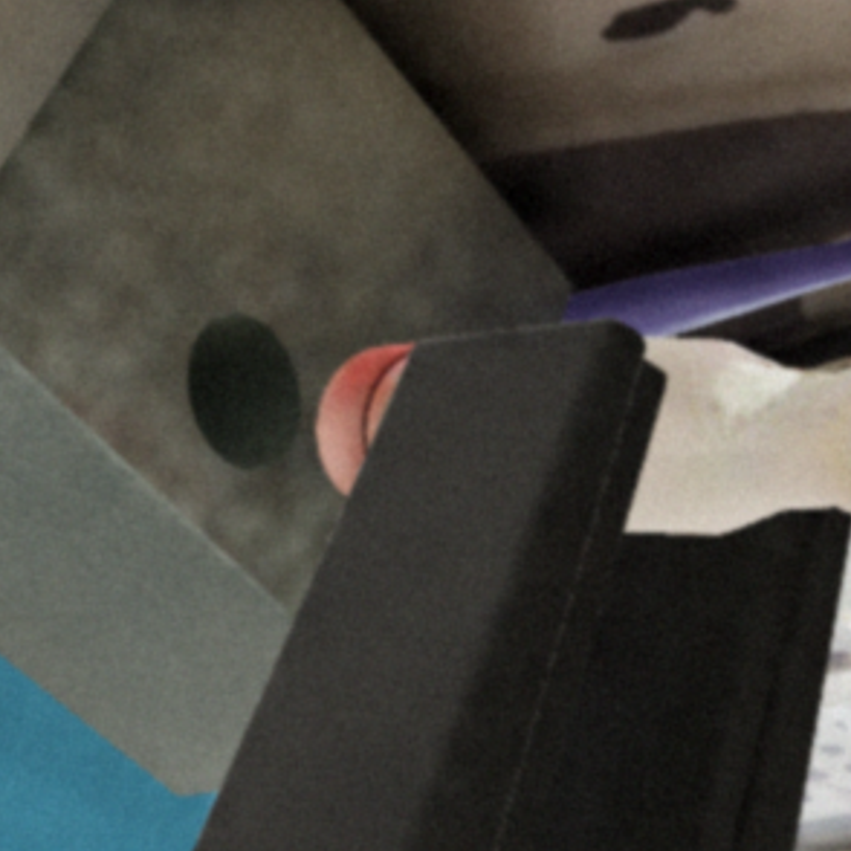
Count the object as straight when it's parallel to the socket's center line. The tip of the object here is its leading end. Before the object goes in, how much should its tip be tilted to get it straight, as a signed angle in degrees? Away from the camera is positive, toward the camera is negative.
-20°
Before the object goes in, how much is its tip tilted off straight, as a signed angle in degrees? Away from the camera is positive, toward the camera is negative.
+20°
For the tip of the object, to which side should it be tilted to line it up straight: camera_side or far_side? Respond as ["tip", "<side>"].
["tip", "camera_side"]
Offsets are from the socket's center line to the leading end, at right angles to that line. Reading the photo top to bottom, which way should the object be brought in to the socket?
Toward the top
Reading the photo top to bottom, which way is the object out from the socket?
Toward the bottom
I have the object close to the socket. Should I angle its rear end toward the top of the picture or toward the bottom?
Top
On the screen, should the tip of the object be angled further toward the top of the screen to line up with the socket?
No
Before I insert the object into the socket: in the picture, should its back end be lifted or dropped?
Lifted
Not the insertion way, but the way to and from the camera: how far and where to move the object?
11.1 mm farther from the camera
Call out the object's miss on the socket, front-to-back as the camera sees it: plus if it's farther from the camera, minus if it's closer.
-11.1 mm
